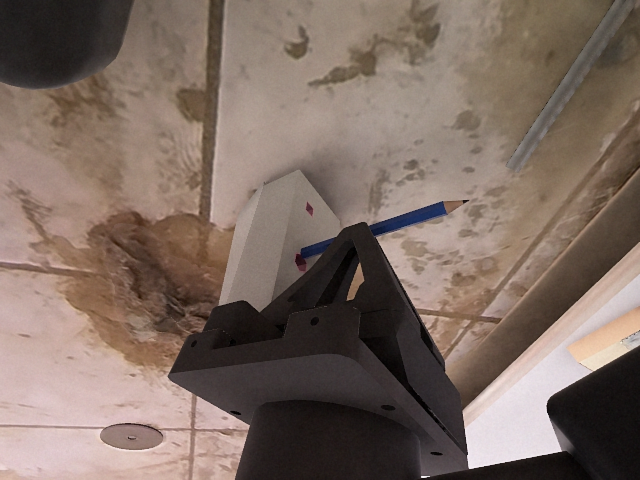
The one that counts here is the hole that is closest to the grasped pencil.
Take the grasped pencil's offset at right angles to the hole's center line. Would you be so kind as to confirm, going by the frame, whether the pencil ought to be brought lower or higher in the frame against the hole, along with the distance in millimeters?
Lower, 4.5 mm

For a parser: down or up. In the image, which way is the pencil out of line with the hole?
up

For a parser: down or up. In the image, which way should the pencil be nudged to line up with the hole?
down

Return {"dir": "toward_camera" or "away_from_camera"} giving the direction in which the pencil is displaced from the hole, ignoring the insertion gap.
{"dir": "away_from_camera"}

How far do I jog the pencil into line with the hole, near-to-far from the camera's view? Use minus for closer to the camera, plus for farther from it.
-3.0 mm

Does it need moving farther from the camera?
No.
